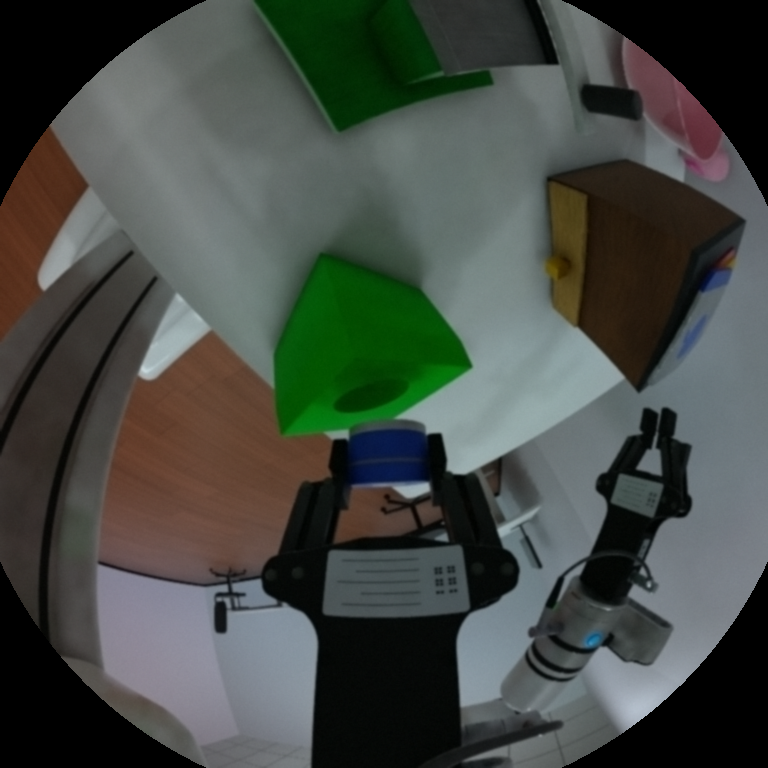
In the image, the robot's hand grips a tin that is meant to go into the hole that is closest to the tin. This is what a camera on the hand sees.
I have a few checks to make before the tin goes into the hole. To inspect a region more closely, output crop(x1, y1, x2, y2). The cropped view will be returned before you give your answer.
crop(260, 280, 480, 500)
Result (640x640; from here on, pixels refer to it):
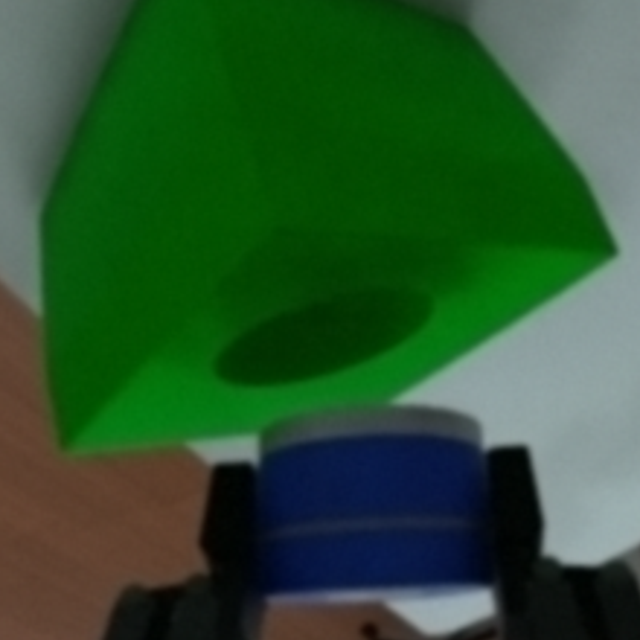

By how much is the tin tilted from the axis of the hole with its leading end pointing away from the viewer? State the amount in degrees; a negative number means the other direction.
3.0

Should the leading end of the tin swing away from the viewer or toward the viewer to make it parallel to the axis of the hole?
Toward

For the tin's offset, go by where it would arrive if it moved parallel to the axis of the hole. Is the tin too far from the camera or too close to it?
Too close to the camera, by 12.6 mm.

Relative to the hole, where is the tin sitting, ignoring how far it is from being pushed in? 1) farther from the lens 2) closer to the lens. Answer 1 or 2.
2

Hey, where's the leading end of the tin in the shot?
[370, 435]

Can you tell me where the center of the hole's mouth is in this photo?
[325, 342]

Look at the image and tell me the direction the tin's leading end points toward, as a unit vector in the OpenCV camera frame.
[-0.04, -0.92, 0.39]

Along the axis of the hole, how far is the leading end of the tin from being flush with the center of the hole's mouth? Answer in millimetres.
22.3 mm

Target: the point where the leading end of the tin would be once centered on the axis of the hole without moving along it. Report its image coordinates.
[360, 452]

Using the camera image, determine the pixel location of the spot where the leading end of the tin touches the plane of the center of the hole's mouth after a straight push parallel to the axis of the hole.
[331, 316]

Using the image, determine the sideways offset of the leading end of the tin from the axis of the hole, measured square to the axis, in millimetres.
12.8 mm
